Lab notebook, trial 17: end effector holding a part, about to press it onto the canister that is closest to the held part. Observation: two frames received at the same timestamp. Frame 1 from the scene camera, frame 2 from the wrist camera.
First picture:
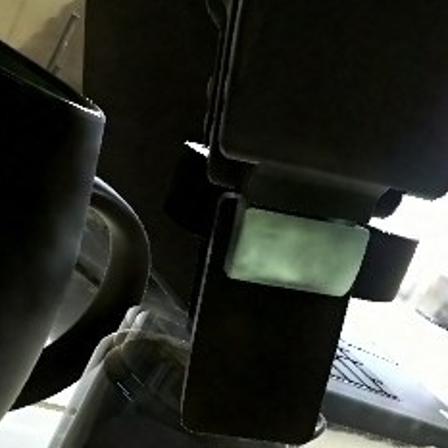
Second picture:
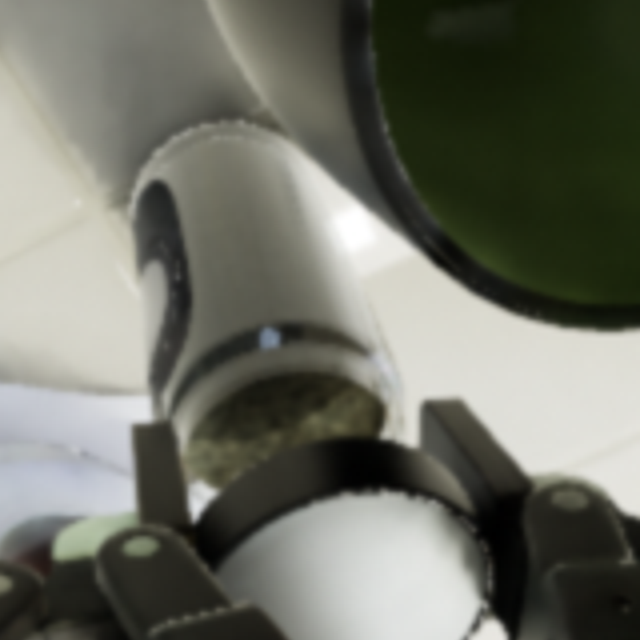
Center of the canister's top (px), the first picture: (210, 384)
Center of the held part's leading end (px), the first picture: (282, 252)
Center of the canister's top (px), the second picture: (285, 434)
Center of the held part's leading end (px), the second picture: (329, 560)
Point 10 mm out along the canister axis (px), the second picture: (295, 475)
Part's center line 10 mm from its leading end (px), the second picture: (343, 606)
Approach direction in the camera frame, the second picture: [-0.05, -0.62, 0.78]
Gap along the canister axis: 28.4 mm
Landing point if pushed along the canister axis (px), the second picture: (296, 432)
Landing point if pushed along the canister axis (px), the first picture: (209, 380)
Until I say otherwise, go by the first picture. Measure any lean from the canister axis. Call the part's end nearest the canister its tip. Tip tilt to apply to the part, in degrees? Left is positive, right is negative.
+9.1°
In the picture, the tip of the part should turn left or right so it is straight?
left
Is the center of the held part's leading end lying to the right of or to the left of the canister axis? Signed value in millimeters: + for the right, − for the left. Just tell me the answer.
-0.5
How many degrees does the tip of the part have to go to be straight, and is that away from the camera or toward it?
1.6°, toward the camera
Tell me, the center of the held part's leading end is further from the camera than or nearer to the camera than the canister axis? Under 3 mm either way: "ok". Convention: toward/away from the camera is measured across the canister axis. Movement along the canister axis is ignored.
ok
